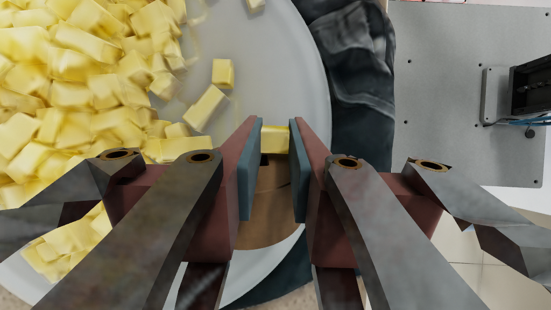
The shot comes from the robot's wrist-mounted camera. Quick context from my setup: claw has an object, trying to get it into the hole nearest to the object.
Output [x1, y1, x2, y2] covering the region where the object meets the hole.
[220, 90, 390, 260]
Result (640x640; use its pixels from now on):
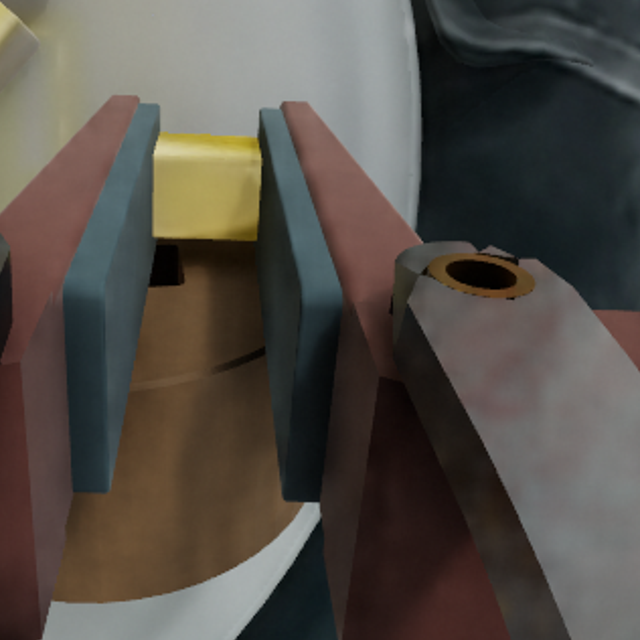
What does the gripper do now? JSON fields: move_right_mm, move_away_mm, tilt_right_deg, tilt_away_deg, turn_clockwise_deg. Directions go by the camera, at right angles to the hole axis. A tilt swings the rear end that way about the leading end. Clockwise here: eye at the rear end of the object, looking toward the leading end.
{"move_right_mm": -13.2, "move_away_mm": -2.2, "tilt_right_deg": -5, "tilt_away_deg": -1, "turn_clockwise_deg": 0}
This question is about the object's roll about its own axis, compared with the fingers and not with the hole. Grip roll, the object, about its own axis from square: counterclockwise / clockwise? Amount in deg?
Counterclockwise, 6.7°
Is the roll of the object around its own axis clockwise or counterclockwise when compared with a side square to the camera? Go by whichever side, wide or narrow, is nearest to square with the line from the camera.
Counterclockwise
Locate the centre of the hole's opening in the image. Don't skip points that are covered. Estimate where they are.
(107, 267)
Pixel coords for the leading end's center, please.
(198, 224)
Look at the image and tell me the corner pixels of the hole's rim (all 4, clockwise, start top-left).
(37, 250), (177, 243), (186, 285), (27, 293)
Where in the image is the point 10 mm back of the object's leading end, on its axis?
(203, 157)
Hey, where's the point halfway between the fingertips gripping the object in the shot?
(207, 173)
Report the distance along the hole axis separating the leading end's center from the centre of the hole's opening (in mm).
5.2 mm
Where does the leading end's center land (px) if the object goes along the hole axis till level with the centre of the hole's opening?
(198, 257)
